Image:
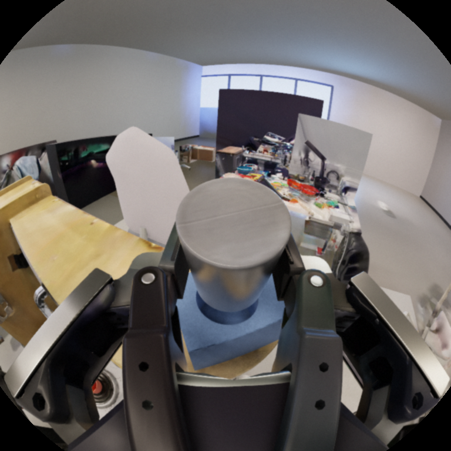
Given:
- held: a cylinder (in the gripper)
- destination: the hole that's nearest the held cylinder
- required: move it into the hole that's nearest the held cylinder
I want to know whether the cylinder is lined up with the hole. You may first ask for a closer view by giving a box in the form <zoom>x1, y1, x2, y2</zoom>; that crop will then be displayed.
<zoom>110, 130, 350, 370</zoom>
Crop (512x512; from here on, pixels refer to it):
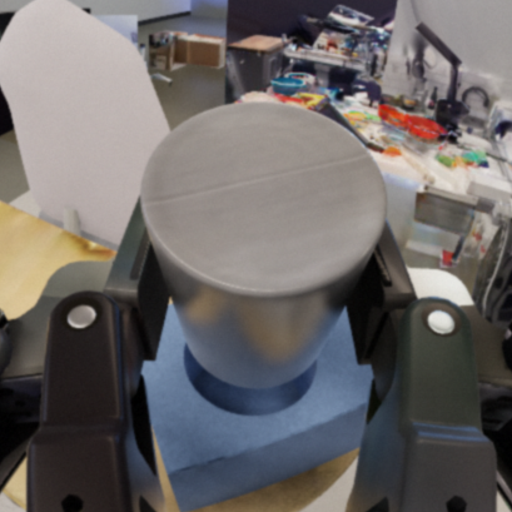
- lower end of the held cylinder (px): [255, 318]
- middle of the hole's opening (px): [250, 356]
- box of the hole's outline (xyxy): [183, 306, 316, 415]
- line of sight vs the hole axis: 35 degrees
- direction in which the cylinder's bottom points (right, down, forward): [-0.02, 0.61, 0.79]
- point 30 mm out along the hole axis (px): [257, 296]
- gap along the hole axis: 20 mm
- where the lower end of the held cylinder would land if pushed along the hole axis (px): [250, 356]
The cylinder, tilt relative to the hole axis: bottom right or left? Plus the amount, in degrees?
0 degrees
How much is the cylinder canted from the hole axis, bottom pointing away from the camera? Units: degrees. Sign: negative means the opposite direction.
18
